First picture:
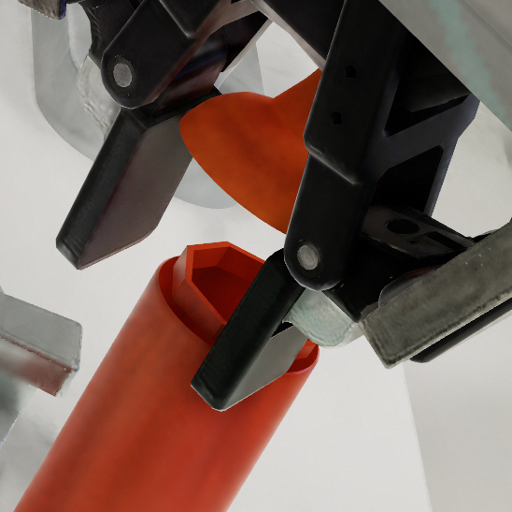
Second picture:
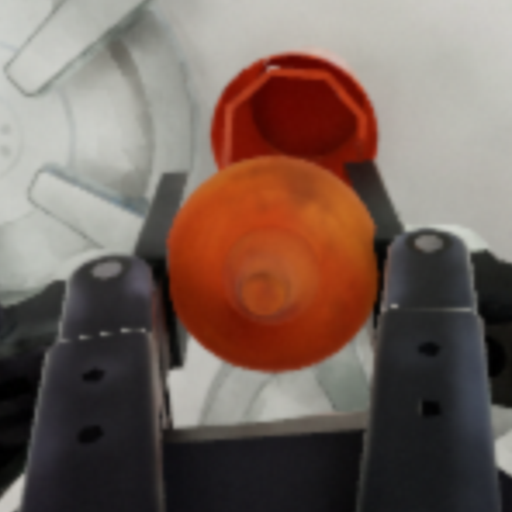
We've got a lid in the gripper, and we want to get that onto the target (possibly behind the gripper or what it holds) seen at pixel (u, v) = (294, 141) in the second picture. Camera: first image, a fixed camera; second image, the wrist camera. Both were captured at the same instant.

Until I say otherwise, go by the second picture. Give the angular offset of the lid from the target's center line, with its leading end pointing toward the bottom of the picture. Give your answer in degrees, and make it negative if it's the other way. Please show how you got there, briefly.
Leading end at (273, 264)
20 mm back along its center line: (273, 283)
If it were straight, that would be at (272, 307)
The difference has a component of 23.7 px toward the top of the picture
At about 6.95 px/mm, that's 23.7 / 6.95 = 3.4 mm
Its rear end leans asin(3.4 / 20) = 10° that way, so its leading end points toward the bottom of the picture
Answer: 10
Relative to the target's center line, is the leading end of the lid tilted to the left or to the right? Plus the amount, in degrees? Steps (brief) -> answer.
Leading end at (273, 264)
20 mm back along its center line: (273, 283)
If it were straight, that would be at (272, 307)
The difference has a component of 1.4 px to the right
At about 7.3 px/mm, that's 1.4 / 7.3 = 0.2 mm
Its rear end leans asin(0.2 / 20) = 1° that way, so its leading end points to the left
Answer: 1° left
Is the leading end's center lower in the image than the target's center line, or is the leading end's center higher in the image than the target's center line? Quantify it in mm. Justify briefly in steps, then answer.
Leading end at (273, 264), target at (294, 141)
Gap along the axis ≈ 26.9 mm
Pushed straight on, it lands at (274, 223)
Its miss has a component of 82.5 px toward the bottom of the picture
Scale that way ≈ 4.96 px/mm
Offset = 82.5 / 4.96 = 16.6 mm
Answer: 16.6 mm lower
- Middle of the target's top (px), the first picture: (251, 295)
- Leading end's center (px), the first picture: (258, 182)
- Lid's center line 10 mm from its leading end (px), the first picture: (293, 140)
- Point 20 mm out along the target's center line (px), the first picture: (307, 215)
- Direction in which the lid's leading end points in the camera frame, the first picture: [-0.61, 0.73, 0.30]
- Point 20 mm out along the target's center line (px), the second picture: (296, 157)
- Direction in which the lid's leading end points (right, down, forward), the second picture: [-0.04, -0.02, 1.00]
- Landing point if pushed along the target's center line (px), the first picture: (183, 292)
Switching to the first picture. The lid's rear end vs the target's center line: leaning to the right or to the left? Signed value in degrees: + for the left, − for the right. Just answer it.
-5
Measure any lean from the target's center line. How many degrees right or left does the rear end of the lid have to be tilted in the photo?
5° left.
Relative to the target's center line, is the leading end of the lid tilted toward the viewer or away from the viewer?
Toward
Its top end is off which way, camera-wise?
Away from the camera.
